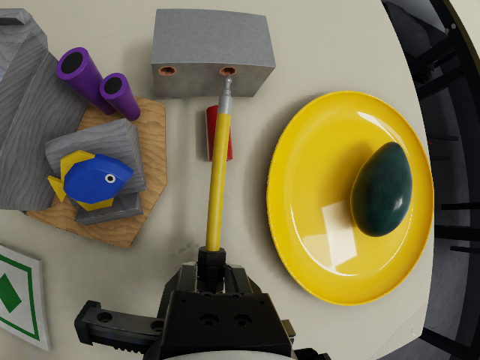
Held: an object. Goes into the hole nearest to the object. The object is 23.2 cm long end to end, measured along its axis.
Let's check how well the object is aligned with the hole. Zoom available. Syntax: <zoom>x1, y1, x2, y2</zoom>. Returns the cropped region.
<zoom>170, 30, 270, 130</zoom>
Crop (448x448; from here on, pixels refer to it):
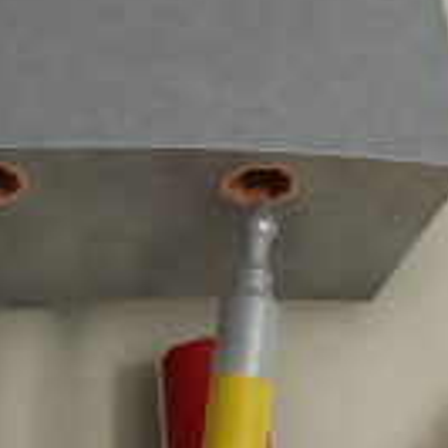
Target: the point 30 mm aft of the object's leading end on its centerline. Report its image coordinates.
(240, 382)
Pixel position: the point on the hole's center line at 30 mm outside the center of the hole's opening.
(275, 356)
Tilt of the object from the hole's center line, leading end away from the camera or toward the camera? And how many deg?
toward, 3 deg
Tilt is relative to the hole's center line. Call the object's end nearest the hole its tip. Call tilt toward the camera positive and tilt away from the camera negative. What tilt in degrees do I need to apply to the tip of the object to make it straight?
-3°
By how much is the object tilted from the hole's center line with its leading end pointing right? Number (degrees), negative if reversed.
+10
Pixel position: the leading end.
(260, 203)
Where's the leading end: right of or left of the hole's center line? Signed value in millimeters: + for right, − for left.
-0.1
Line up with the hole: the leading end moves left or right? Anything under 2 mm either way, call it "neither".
neither
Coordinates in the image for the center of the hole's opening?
(259, 185)
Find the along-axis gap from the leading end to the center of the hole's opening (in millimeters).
3.5 mm
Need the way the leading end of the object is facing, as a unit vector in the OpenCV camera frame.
[0.09, -1.00, 0.03]
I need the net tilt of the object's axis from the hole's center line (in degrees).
11 deg
